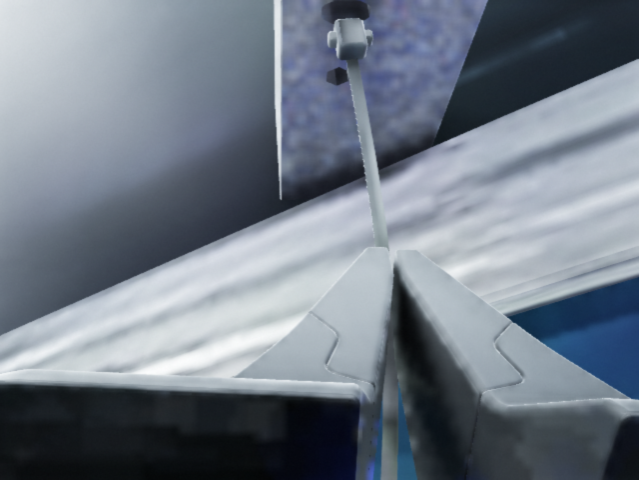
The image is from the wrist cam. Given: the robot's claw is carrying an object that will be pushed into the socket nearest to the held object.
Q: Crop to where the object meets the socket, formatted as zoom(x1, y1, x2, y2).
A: zoom(270, 0, 470, 200)
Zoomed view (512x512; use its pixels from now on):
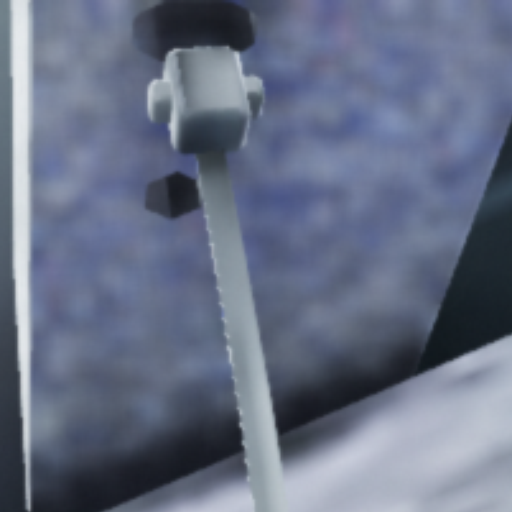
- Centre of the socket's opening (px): (194,33)
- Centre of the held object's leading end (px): (199,62)
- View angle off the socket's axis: 41°
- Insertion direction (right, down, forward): [-0.08, -0.88, 0.47]
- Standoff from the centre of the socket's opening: 5.9 mm
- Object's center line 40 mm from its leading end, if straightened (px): (247,396)
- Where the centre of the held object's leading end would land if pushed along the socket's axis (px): (193,20)
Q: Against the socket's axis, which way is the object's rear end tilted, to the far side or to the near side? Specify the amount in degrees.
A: Far side, 3°
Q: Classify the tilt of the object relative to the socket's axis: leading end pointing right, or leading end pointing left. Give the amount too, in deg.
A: Right, 1°
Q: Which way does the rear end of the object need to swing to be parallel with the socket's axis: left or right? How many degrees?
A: Right, 1°
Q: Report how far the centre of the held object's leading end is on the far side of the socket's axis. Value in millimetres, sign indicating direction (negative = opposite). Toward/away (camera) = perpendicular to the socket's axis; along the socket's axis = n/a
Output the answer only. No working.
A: -1.5
